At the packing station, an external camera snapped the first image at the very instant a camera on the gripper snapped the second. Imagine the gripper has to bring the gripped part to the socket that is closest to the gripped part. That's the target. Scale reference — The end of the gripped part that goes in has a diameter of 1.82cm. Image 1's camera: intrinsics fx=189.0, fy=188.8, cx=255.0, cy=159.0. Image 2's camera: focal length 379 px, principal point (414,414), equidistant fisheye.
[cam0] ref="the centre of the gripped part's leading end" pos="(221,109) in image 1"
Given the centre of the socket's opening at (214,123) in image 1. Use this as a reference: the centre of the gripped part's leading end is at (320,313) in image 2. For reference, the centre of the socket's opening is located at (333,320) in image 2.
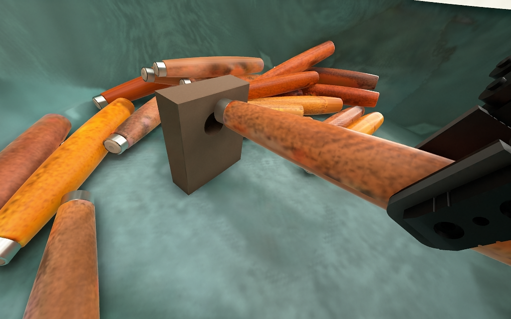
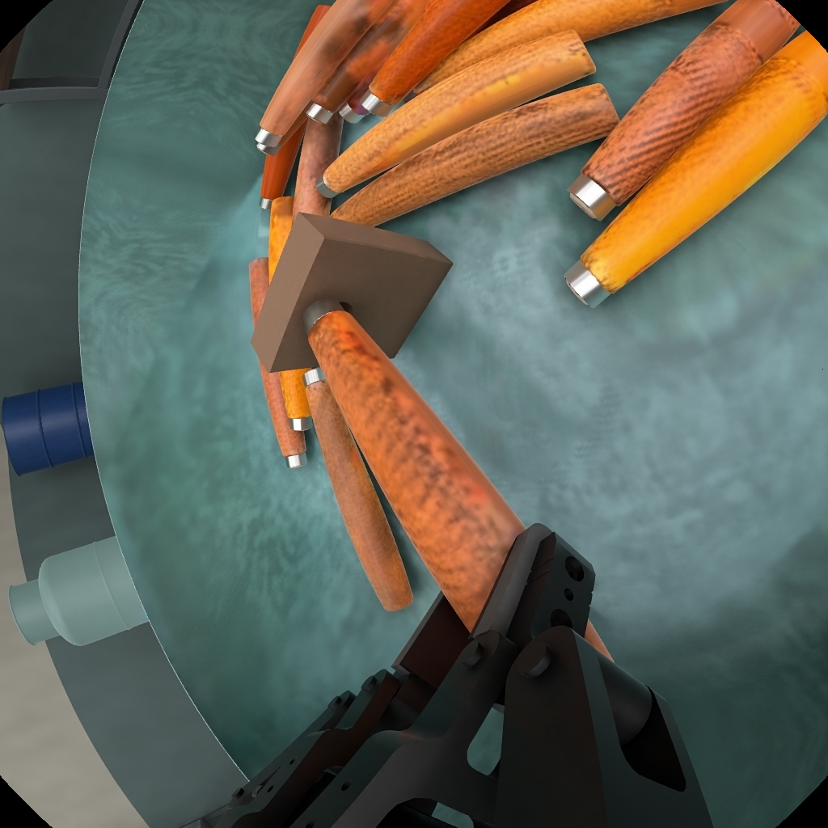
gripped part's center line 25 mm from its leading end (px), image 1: (248,120)
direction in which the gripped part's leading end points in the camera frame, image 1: [-0.79, -0.40, 0.46]
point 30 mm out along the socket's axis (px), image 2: (371,367)
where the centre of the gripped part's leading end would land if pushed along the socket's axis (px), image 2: (318,311)
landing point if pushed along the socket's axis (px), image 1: (219,108)

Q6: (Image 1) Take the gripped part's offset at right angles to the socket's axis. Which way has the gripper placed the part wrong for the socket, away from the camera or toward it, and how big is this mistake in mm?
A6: Toward the camera, 2.5 mm.

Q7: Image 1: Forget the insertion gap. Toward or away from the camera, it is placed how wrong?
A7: Too much toward the camera

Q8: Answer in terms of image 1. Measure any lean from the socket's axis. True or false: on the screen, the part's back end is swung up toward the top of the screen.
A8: True

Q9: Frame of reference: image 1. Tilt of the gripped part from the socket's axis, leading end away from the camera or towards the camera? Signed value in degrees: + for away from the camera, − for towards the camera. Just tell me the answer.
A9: 4

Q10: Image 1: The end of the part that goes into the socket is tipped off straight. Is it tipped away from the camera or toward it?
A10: away
